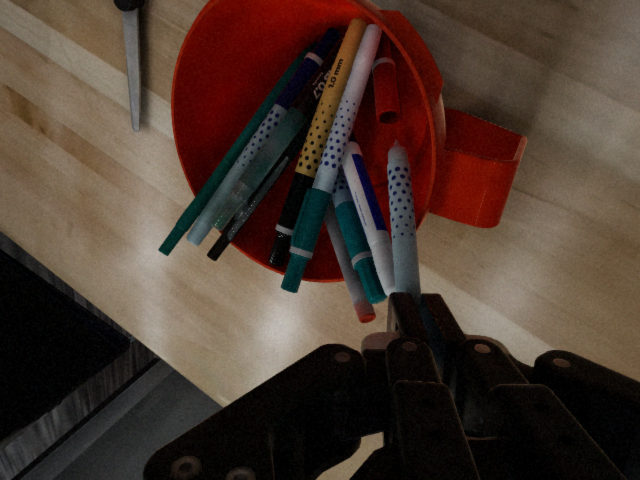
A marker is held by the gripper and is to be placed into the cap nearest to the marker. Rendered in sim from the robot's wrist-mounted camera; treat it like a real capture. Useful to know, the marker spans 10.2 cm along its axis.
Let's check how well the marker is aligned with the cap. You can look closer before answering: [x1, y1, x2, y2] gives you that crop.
[340, 90, 480, 230]
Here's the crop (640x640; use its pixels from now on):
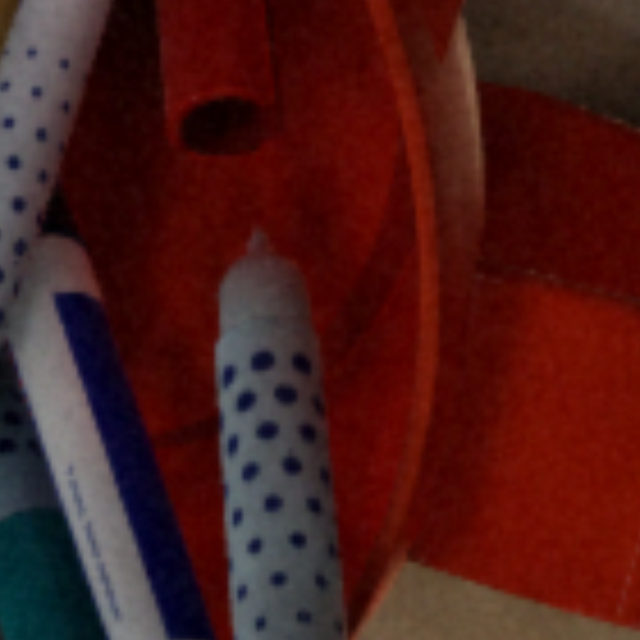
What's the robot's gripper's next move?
Tilt the marker's rear end 4° further from the camera, pivoting on its leading end. Shift the marker 0.002 m to the left and 0.003 m further from the camera. Then slide it straight in.
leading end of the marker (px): x=258, y=228
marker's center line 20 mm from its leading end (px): x=270, y=389
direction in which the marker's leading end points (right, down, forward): [0.02, -0.88, 0.48]
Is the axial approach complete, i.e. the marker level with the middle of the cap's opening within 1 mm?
no
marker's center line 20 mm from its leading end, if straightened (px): x=276, y=396
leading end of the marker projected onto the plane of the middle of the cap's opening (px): x=245, y=108
